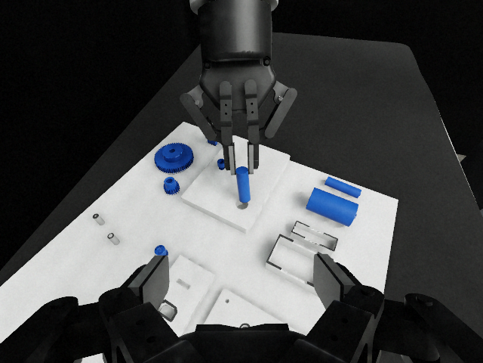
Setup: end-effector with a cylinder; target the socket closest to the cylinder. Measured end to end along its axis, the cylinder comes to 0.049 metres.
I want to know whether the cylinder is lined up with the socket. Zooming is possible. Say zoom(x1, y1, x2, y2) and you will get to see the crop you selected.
zoom(190, 140, 290, 240)
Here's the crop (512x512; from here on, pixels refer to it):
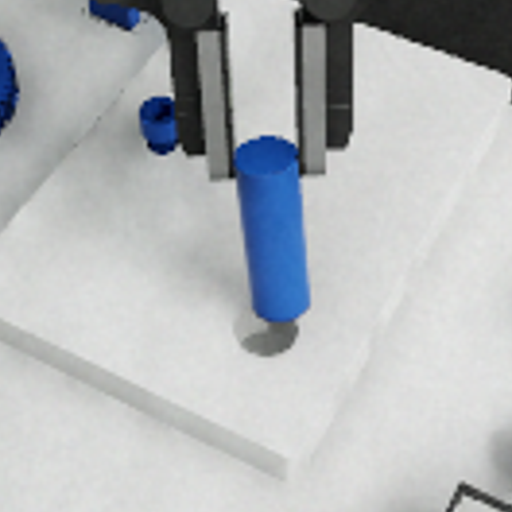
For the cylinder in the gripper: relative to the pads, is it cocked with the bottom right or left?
right
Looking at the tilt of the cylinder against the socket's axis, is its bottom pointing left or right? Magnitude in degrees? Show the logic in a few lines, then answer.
Bottom at x=281, y=303
30 mm back along its center line: x=271, y=215
If it were straight, that would be at x=282, y=233
The difference has a component of 10.6 px left
At about 4.05 px/mm, that's 10.6 / 4.05 = 2.6 mm
Its upper end leans asin(2.6 / 30) = 5° that way, so its bottom points right
Answer: 5° right
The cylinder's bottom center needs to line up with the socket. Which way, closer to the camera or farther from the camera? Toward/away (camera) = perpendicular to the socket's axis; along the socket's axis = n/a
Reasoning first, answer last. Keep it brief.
Bottom at x=281, y=303, socket at x=266, y=329
Gap along the axis ≈ 4.9 mm
Pushed straight in, it lands at x=280, y=313
Its miss has a component of 15.6 px farther from the camera
Scale that way ≈ 3.12 px/mm
Offset = 15.6 / 3.12 = 5.0 mm
Answer: closer
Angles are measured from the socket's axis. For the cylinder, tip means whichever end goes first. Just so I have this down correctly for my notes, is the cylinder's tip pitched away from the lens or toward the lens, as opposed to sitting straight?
Toward
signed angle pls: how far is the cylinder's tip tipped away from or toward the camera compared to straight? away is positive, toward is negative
-12°
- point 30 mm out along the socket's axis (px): x=266, y=261
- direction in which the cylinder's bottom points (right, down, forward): [0.09, 0.77, 0.63]
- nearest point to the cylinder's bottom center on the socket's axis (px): x=266, y=318
